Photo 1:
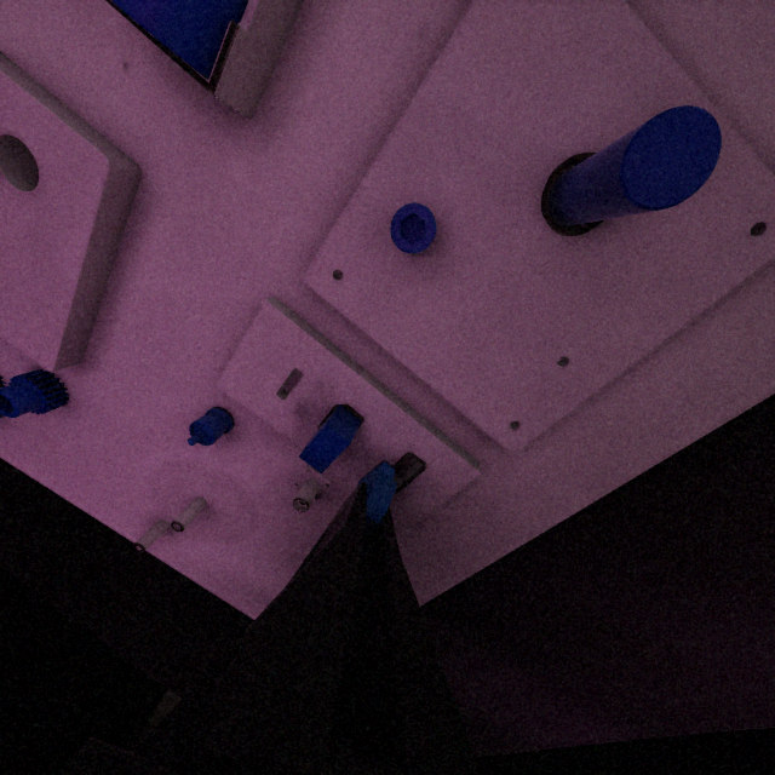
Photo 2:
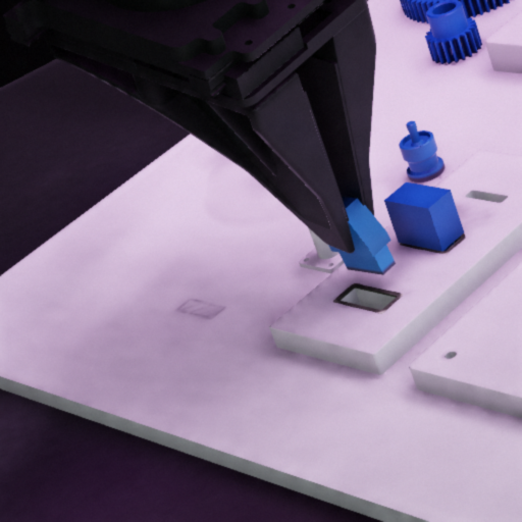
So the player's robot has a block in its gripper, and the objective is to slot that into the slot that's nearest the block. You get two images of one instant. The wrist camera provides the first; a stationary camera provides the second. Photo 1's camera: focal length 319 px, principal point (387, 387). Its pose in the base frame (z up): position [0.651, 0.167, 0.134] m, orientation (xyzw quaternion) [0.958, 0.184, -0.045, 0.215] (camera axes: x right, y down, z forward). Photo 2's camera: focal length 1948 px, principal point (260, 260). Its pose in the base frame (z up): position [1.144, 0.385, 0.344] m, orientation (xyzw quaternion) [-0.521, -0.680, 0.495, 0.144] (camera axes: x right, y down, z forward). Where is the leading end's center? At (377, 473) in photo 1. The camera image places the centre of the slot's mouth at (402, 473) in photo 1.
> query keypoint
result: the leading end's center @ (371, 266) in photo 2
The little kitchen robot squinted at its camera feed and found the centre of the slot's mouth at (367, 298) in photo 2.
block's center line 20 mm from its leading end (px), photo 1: (367, 510)
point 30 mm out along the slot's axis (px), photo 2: (340, 223)
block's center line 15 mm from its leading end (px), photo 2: (353, 230)
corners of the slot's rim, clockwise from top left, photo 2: (337, 300), (354, 286), (397, 295), (381, 310)
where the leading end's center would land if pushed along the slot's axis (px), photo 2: (375, 279)
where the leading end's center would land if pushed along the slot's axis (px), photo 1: (379, 466)
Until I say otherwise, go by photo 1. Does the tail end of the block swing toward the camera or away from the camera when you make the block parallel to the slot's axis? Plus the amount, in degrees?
toward, 6 degrees
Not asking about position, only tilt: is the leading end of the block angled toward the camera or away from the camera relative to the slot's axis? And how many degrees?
toward, 6 degrees
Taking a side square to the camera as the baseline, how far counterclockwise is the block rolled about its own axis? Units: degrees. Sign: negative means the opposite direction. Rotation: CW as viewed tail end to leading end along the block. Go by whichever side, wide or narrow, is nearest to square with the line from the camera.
-28
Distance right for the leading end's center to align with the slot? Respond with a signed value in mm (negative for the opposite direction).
11
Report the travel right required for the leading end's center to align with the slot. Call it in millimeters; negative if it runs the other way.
11
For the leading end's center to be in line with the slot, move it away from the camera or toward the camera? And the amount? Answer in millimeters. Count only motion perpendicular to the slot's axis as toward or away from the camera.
0 mm
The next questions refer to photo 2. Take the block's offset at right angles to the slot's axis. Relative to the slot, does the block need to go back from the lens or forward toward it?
Forward toward the lens, 10 mm.
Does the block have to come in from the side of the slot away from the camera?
Yes
